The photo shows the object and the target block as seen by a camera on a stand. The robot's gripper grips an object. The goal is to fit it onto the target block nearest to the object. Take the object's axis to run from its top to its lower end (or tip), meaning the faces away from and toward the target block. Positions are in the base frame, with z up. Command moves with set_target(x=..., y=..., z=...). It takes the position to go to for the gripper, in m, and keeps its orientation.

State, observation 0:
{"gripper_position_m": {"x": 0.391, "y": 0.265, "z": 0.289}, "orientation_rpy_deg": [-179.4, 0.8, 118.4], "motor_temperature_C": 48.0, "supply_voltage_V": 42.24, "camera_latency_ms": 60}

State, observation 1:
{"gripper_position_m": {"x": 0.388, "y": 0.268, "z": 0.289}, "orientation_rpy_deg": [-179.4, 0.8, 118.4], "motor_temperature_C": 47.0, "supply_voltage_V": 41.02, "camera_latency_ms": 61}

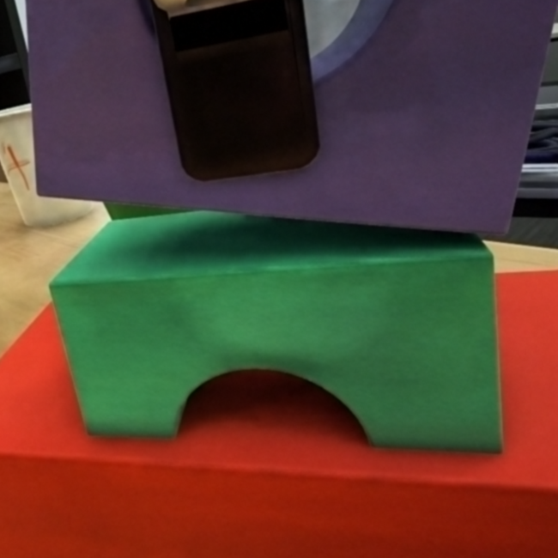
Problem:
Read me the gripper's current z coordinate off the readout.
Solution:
0.289

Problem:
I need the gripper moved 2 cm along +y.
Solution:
set_target(x=0.388, y=0.288, z=0.289)

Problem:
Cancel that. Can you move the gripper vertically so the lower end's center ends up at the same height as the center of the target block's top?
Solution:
set_target(x=0.388, y=0.268, z=0.279)

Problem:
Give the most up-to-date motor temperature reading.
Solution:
47.0 C
